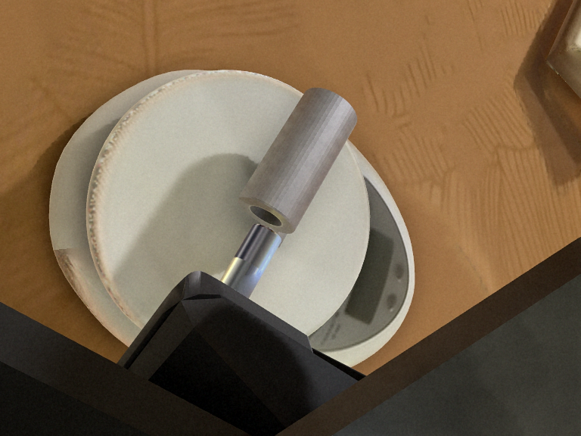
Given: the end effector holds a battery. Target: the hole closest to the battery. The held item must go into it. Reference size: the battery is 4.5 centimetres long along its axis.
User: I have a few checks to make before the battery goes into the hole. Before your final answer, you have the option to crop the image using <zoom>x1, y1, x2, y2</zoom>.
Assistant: <zoom>200, 160, 350, 310</zoom>
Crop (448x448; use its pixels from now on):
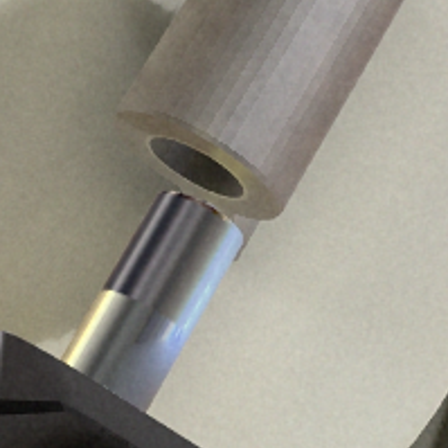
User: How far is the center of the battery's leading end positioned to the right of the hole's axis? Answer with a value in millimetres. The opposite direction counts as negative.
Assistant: 3.0
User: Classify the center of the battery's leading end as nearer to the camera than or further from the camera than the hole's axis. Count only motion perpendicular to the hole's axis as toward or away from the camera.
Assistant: Nearer
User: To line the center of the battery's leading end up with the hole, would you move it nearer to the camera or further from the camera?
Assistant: Further
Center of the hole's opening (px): (195, 167)
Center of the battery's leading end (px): (205, 205)
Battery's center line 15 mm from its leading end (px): (131, 333)
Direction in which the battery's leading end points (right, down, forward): [0.47, -0.83, 0.31]
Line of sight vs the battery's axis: 74 degrees
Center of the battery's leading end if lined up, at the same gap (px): (170, 208)
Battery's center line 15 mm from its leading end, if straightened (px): (130, 332)
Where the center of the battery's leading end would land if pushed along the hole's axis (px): (231, 162)
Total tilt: 1 degree
